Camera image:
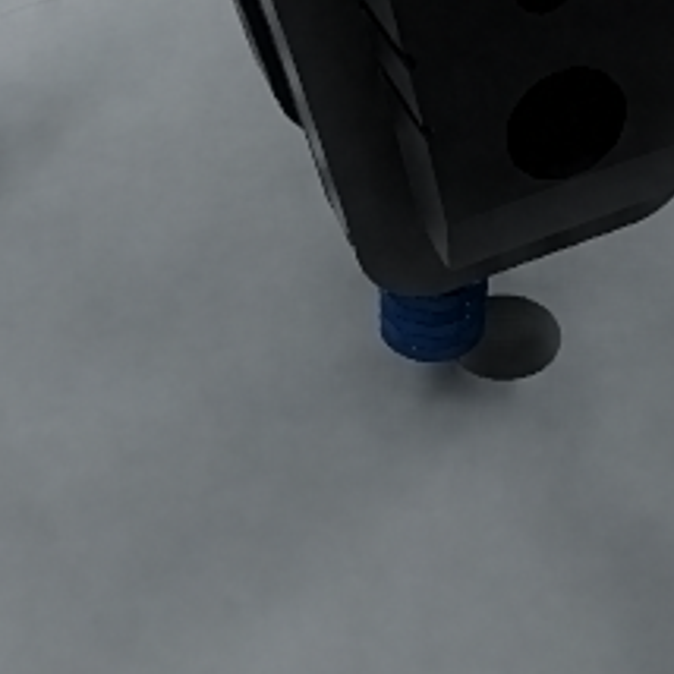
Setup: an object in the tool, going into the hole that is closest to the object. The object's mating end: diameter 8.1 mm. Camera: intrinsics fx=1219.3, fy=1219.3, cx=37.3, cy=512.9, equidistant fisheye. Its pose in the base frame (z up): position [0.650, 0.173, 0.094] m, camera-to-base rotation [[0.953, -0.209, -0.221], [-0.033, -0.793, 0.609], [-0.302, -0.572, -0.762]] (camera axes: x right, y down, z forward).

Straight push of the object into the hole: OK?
No. Swing the object's tail end 5 degrees left, pivoting on its leading end. Shift the object 5.5 mm right and 1.9 mm away from the camera. Then push it straight in.

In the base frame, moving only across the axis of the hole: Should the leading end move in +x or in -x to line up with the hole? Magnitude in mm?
5.8 mm +x

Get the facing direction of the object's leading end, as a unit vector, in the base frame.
[-0.09, -0.01, -1.00]

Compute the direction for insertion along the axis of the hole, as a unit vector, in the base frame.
[0.00, 0.00, -1.00]

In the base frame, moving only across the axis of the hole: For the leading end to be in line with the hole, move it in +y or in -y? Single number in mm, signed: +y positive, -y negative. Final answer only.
0.6

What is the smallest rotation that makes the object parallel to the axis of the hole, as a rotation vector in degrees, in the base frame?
[0, -5, 0]

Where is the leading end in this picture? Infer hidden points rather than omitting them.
[432, 325]

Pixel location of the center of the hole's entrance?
[503, 335]

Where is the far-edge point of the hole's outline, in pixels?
[500, 294]

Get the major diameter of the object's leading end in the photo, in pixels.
105

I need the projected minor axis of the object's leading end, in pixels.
75

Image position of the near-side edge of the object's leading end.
[433, 365]

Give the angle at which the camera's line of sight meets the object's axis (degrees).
45

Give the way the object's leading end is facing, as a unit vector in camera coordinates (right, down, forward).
[0.22, 0.59, 0.77]

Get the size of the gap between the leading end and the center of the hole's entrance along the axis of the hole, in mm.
3.4

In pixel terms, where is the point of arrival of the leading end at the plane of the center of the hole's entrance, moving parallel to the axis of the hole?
[435, 355]
